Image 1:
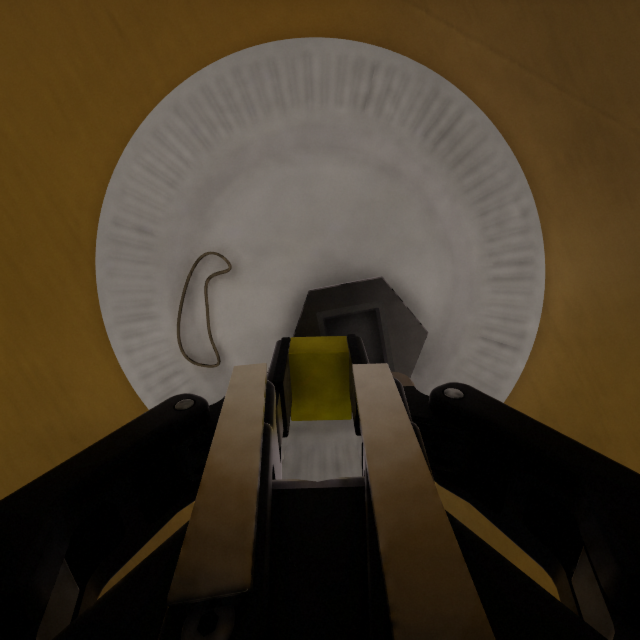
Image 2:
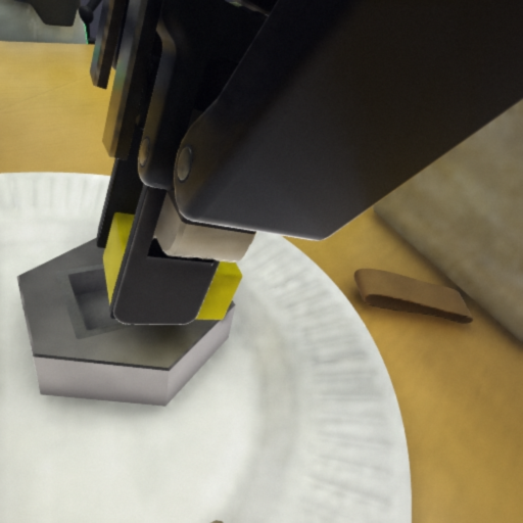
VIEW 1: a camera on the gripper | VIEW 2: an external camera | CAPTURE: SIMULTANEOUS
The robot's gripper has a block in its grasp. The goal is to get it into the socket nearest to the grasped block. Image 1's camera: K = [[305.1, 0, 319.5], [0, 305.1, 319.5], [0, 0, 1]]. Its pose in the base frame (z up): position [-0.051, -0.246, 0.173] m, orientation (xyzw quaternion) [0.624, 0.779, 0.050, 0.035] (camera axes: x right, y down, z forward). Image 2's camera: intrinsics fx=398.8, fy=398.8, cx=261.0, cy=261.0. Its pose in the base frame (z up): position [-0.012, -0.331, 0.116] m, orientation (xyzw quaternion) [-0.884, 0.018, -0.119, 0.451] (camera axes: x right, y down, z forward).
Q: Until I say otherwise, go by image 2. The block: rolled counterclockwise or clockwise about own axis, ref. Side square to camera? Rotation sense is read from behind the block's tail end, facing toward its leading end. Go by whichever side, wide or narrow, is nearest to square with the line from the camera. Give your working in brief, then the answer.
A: Across its leading end, its midline runs from [106, 285] to [211, 292]
Square to the camera, that would run from [108, 272] to [213, 305]
So it's rolled about 23° counterclockwise
Answer: counterclockwise
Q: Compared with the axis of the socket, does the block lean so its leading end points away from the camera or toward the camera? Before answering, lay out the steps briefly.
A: If it were straight, the block would be seen about 50° from end-on
It's seen about 53° from end-on
Its tail end leans 53 - 50 = 3° away from the camera, so its leading end points toward the camera
Answer: toward
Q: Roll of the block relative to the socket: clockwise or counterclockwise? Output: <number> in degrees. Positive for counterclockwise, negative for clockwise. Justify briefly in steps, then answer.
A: Across its leading end, its midline runs from [106, 285] to [211, 292]
Matched to the socket, that would run from [107, 291] to [208, 287]
So it's rolled about 9° clockwise
Answer: -9
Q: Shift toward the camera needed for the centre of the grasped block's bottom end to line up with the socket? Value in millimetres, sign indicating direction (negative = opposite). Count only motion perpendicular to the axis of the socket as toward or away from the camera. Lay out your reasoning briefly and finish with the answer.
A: Image 2: leading end at [162, 289], socket at [130, 289]
Image 1: leading end at [320, 368], socket at [356, 346]
Let g be the gap along the axis, d the offset away from image 2's camera, and s the offset to the right in image 2
s ≈ 10.0 mm
In image 2 it looks 0.1 mm out along the axis: 0.76 g + 0.65 d - 0.03 s = 0.1
In image 1 it looks -19.7 mm across the axis (right is positive): 0.76 d - 0.65 s = -19.7
Solving: g = 15.4 mm, d = -17.4 mm
Answer: -17.4
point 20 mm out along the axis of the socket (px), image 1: [362, 355]
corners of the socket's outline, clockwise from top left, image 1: [322, 317], [378, 307], [389, 373], [335, 383]
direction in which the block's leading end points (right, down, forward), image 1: [-0.01, -0.33, 0.94]
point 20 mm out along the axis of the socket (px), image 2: [130, 242]
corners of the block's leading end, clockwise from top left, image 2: [102, 258], [200, 267], [223, 320], [110, 318]
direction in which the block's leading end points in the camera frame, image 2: [-0.38, 0.80, 0.47]
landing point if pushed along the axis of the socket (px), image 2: [159, 325]
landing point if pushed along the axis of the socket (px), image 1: [319, 359]
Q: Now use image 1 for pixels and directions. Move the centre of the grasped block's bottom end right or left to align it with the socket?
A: right
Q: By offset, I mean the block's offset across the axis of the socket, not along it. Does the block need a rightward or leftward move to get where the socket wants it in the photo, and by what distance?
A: Rightward, 18.7 mm
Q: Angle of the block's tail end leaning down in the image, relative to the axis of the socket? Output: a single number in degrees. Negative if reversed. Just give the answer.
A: 12
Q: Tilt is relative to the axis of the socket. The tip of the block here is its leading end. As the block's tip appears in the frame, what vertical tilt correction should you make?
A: Tip tilted down
